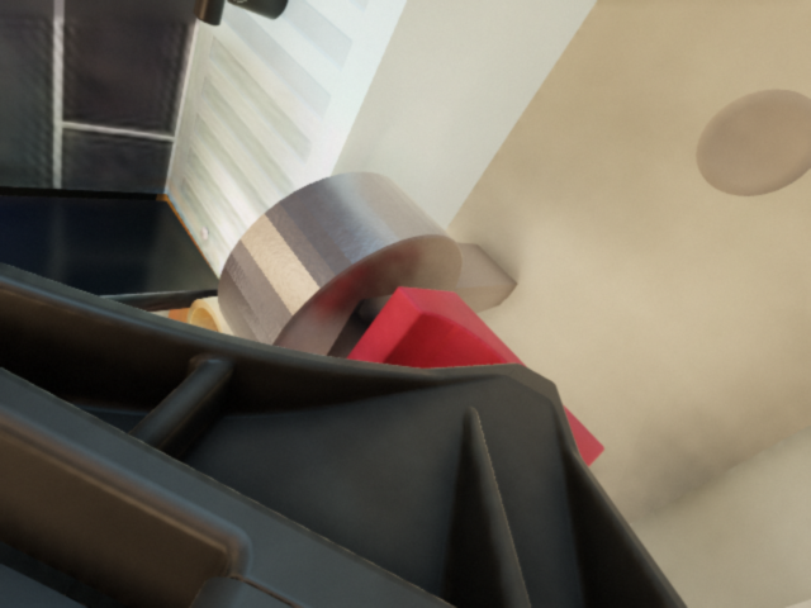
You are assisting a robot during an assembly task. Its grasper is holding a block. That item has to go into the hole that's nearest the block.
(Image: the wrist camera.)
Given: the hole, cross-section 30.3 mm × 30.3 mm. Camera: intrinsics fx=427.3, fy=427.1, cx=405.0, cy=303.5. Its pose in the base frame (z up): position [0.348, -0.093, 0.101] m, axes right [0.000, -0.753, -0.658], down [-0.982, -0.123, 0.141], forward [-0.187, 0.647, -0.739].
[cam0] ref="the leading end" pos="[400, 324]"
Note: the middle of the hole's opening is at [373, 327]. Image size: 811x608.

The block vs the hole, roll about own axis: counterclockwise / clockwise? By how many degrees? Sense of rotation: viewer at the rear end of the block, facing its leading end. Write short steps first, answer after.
Across its leading end, its midline runs from [374, 358] to [428, 288]
Matched to the hole, that would run from [379, 357] to [424, 288]
So it's rolled about 9° clockwise
=> Clockwise, 9°
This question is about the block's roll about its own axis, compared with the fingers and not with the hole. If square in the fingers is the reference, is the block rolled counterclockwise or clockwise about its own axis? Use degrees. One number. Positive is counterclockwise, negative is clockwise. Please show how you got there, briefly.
Across its leading end, its midline runs from [374, 358] to [428, 288]
Square in the fingers, that would run from [380, 357] to [422, 288]
So it's rolled about 11° clockwise
=> -11
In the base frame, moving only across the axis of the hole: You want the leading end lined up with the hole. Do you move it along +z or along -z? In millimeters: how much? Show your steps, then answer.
Move right ≈ -6.9 mm, along [0.60, -0.47, -0.65]
Move to the far side ≈ 9.1 mm, along [-0.51, 0.40, -0.76]
z: -6.9 × -0.65 + 9.1 × -0.76 = -2.4 mm
=> -z, 2.4 mm
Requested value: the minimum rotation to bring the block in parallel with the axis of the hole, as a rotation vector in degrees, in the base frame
[2, -2, -3]
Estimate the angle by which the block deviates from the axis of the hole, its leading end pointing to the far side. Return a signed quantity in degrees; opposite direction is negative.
+4
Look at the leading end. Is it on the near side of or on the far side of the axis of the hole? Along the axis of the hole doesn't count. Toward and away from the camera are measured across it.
Near side
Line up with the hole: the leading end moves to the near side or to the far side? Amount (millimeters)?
Far side, 9.1 mm
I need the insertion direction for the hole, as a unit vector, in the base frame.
[0.62, 0.79, 0.00]
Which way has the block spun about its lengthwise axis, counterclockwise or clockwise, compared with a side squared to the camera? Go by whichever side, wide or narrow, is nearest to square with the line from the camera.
Counterclockwise
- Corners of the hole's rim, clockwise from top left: [360, 299], [425, 289], [384, 347], [319, 366]
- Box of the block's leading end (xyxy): [341, 284, 454, 362]
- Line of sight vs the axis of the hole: 67°
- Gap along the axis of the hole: 8.8 mm
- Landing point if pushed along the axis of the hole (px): [383, 304]
